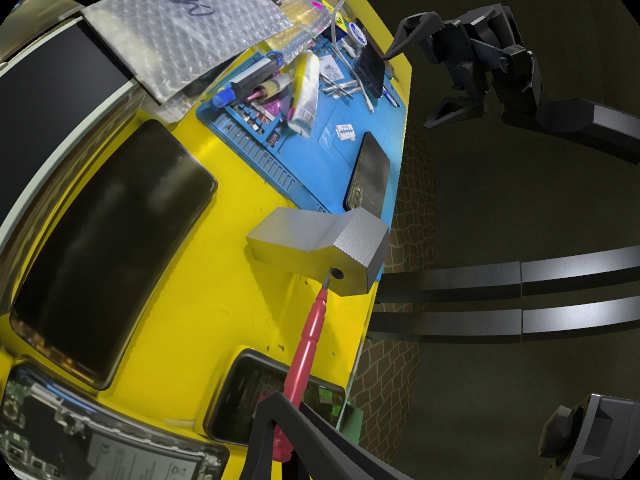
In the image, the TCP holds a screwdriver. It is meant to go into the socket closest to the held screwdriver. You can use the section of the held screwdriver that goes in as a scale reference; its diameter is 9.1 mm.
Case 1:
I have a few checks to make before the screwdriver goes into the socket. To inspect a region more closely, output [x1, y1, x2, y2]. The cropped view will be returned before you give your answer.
[280, 220, 380, 320]
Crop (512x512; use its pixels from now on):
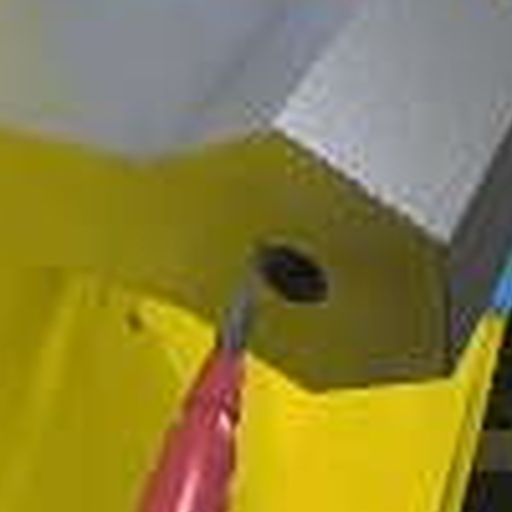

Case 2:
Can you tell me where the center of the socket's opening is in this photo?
(292,275)

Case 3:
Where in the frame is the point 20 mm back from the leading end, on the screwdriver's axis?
(224,364)

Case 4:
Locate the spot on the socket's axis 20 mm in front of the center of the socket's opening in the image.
(220,383)

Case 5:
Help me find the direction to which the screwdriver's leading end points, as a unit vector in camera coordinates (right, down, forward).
[0.25, -0.70, 0.67]

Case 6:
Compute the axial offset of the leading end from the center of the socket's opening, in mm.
3

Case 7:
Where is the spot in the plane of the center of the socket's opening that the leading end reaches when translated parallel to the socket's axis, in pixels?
(270,223)

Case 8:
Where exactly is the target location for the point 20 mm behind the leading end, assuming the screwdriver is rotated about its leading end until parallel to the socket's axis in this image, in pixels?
(185,346)

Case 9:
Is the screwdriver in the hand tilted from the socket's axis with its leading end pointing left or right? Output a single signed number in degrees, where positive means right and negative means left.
-14.5

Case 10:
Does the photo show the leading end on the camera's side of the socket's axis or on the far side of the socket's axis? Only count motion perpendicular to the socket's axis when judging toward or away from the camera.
camera's side

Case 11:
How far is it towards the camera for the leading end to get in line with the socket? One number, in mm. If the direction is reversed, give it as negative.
-7

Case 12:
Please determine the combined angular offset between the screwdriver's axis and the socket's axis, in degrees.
14.6
